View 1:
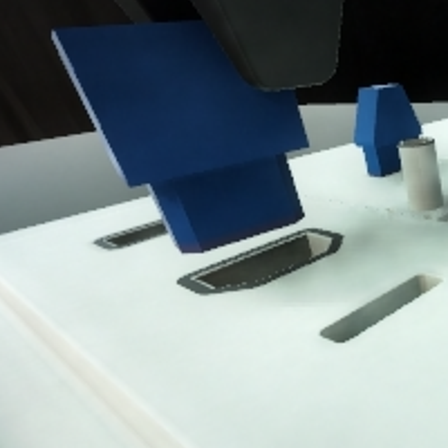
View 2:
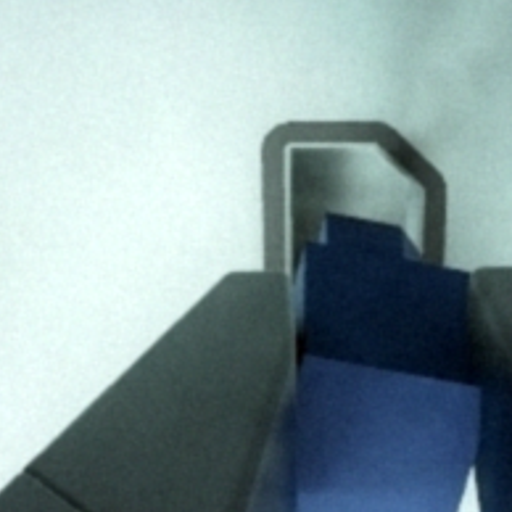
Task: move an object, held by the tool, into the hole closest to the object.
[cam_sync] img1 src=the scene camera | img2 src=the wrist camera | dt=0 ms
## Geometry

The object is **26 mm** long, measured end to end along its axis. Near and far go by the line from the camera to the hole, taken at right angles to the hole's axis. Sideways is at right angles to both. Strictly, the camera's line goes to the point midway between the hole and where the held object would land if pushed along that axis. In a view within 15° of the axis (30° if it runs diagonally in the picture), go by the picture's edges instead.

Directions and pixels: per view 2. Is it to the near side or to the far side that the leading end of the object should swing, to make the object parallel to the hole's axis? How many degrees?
0.9 degrees to the far side

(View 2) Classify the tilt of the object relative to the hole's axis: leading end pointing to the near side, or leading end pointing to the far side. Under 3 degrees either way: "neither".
neither

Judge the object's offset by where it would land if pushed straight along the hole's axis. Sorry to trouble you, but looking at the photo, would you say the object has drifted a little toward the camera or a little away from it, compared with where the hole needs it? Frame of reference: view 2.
away

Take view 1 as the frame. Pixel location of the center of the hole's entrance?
[272, 258]

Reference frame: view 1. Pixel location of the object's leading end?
[244, 231]

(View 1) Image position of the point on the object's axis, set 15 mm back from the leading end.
[203, 123]

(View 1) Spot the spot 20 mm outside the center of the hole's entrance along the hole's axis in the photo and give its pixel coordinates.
[227, 123]

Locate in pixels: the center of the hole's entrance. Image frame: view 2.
[353, 254]

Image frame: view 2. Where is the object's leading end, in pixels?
[353, 313]

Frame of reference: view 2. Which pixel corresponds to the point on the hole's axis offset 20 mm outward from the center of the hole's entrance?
[362, 378]

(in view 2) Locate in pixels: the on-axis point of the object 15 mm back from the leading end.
[358, 416]

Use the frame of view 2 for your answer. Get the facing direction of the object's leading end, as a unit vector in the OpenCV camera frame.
[0.04, -0.42, 0.91]

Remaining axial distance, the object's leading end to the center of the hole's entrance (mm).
5.5 mm

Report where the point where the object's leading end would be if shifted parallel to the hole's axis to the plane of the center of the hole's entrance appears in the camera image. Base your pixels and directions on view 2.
[350, 282]

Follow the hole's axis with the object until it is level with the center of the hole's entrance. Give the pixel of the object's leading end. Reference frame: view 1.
[256, 265]
